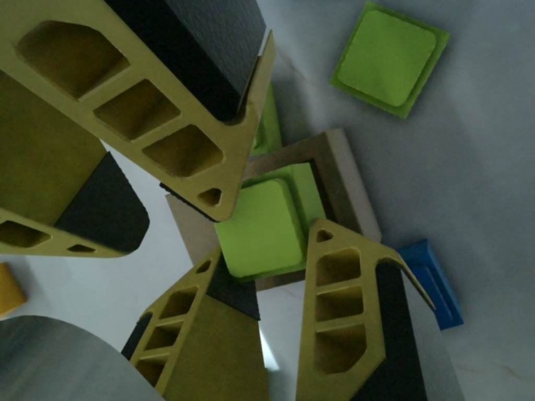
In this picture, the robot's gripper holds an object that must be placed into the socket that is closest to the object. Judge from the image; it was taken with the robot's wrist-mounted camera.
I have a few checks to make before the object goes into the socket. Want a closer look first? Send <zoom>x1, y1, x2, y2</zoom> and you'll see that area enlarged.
<zoom>190, 90, 400, 300</zoom>
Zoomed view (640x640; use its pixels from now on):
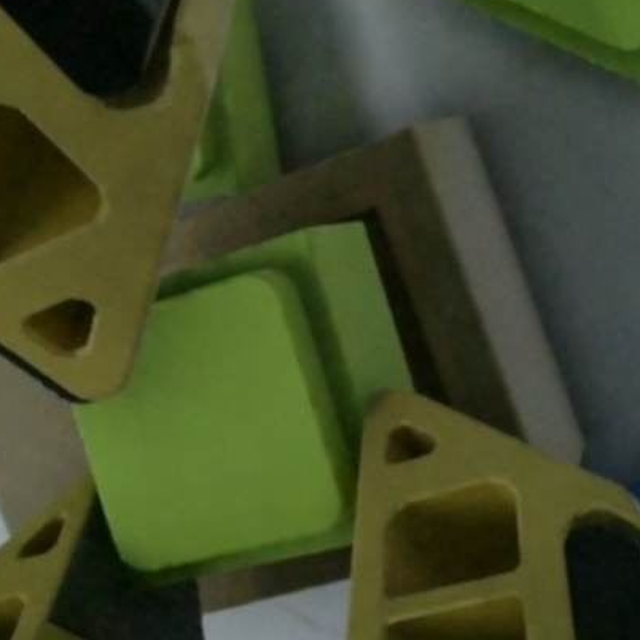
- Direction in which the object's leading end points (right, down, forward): [0.40, -0.13, 0.91]
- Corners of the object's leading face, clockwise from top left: x=128, y=299, x=362, y=220, x=445, y=488, x=204, y=543
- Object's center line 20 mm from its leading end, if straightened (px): x=218, y=436

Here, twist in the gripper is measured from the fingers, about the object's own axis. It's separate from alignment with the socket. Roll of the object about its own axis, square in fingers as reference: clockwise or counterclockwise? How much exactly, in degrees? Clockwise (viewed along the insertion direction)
Clockwise, 1°
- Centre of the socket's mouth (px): x=303, y=370

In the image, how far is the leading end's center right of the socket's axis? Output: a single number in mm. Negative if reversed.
0

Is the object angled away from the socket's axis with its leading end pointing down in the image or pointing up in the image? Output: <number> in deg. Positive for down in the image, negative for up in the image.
4

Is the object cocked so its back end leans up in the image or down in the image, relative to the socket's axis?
Up
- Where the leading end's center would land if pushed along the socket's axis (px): x=304, y=370
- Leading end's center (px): x=279, y=389

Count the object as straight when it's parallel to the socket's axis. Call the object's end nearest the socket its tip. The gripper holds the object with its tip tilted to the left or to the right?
The tip is tilted to the right.

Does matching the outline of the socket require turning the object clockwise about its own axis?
No
